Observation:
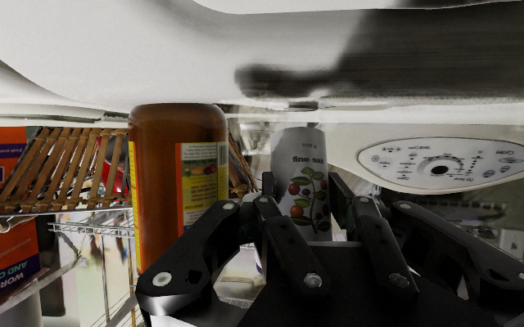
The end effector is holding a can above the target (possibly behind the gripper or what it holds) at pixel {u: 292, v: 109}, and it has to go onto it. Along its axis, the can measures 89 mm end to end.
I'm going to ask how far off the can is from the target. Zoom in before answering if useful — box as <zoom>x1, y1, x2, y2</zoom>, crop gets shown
<zoom>220, 80, 430, 290</zoom>
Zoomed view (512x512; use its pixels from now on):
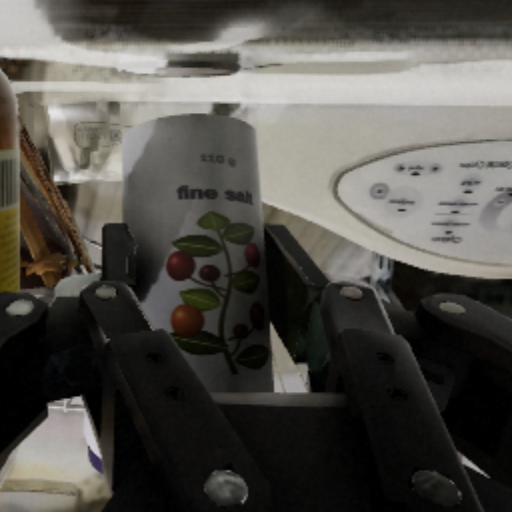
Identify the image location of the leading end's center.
(188, 140)
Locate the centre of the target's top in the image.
(177, 71)
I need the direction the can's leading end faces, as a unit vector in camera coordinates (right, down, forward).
[0.00, -0.97, 0.26]
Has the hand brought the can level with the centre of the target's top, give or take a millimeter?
no
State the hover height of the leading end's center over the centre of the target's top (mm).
21.7 mm
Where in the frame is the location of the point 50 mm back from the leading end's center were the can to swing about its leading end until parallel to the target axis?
(181, 298)
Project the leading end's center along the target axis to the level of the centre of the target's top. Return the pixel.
(191, 67)
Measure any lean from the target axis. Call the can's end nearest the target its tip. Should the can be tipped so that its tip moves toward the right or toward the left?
Its tip should move toward the right.
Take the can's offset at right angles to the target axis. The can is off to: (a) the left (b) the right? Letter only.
b
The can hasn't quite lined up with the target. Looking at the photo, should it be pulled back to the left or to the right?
It should be pulled back to the left.
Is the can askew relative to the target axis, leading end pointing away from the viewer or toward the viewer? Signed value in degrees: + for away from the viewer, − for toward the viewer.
23
